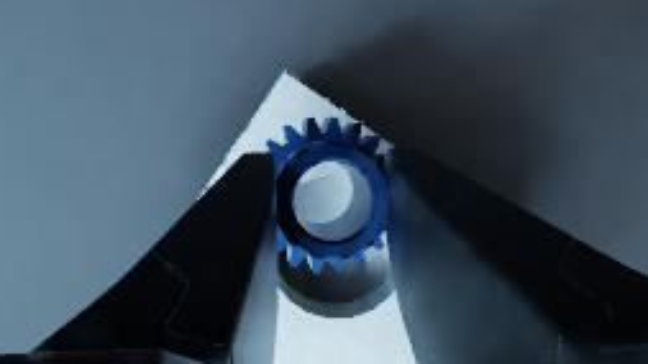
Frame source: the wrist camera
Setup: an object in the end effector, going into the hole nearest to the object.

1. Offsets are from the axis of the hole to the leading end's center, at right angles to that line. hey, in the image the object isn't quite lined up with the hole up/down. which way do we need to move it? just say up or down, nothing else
down
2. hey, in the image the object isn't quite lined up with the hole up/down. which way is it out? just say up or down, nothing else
up
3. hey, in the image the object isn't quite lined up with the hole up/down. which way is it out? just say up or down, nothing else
up
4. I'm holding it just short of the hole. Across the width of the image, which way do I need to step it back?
To the right.
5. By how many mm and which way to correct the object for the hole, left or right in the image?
3.5 mm right
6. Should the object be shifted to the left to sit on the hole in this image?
No
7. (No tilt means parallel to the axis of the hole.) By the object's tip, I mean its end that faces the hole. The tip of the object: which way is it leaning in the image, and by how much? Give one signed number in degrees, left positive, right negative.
3°
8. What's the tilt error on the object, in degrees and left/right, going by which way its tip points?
3° left
